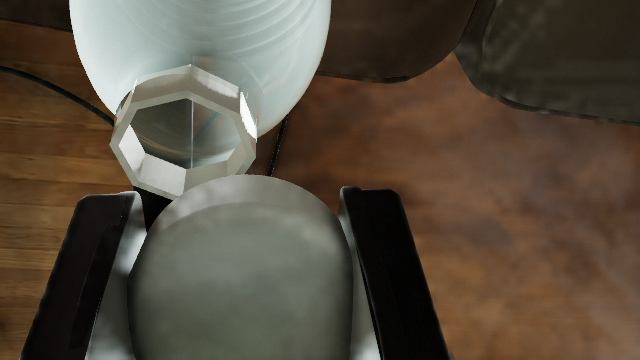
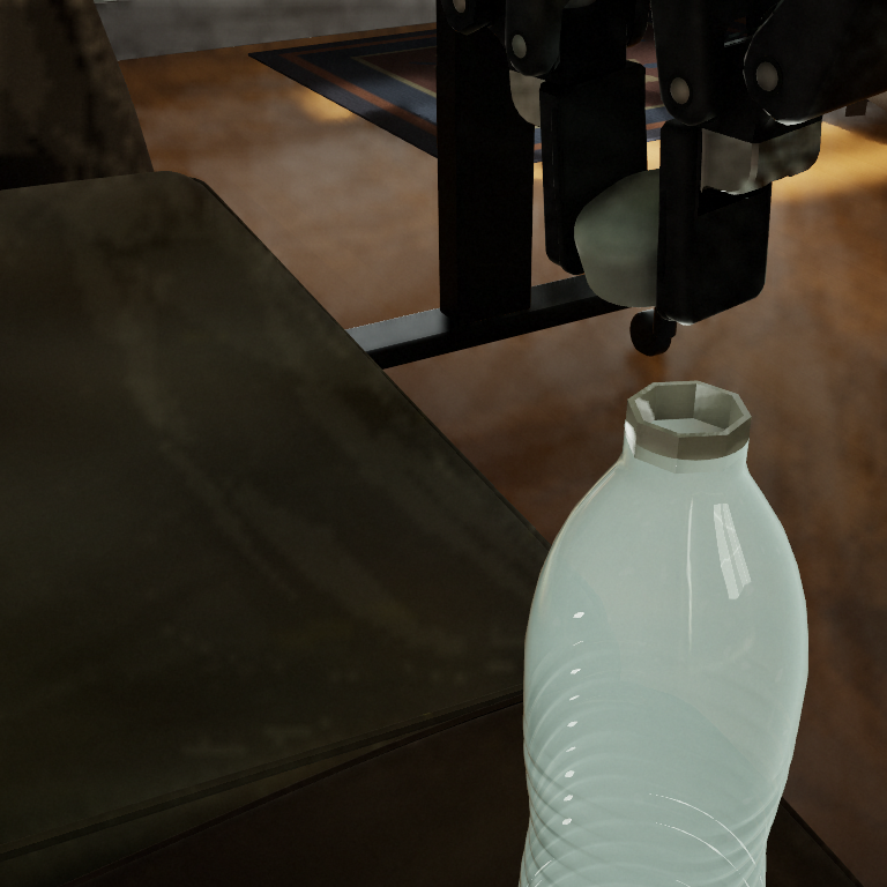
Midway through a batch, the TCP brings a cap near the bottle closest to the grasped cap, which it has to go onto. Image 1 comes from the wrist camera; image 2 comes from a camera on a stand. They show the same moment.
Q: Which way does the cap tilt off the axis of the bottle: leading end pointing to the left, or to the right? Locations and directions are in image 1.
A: right
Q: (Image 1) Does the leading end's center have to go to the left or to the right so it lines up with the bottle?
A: left
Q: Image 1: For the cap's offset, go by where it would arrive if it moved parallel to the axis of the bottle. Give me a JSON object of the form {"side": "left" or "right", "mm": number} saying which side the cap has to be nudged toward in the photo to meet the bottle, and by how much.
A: {"side": "left", "mm": 11.0}
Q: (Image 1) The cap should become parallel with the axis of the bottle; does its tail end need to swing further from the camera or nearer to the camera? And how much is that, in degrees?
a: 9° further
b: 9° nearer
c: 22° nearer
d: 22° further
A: d
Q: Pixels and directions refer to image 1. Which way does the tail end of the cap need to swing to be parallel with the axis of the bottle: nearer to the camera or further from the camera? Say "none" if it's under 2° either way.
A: further
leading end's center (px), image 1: [248, 274]
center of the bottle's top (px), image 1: [184, 151]
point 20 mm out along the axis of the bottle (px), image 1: [173, 235]
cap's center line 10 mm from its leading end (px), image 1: [247, 313]
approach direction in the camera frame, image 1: [-0.09, -0.65, 0.75]
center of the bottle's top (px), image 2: [688, 407]
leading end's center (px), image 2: [660, 259]
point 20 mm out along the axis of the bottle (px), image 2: [697, 316]
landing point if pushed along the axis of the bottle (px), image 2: [650, 387]
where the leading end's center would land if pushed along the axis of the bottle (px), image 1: [248, 149]
